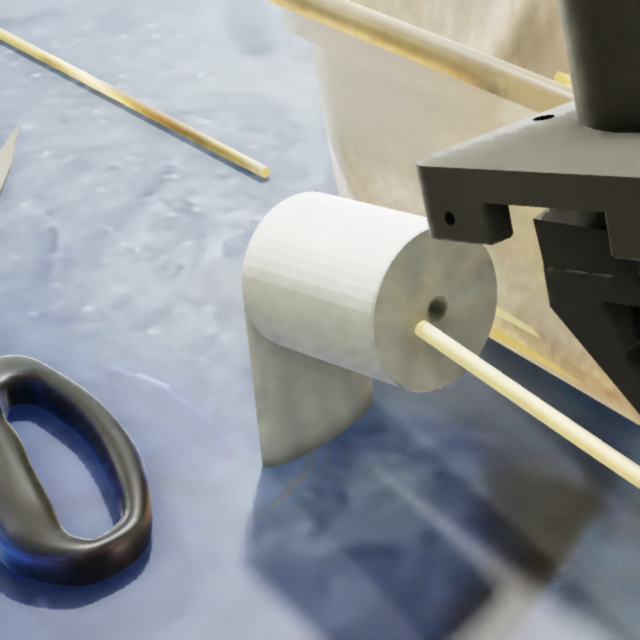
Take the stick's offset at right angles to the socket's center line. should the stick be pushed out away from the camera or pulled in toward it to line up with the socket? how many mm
pushed out away from the camera, 5 mm
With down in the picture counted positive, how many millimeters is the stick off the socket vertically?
5 mm
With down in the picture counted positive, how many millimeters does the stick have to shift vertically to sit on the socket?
-5 mm
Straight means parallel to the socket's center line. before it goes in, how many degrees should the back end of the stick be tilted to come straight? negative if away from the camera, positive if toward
+8°
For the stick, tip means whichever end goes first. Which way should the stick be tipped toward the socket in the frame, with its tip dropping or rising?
dropping
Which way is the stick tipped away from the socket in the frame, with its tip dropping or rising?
rising
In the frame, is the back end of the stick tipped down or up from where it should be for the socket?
down
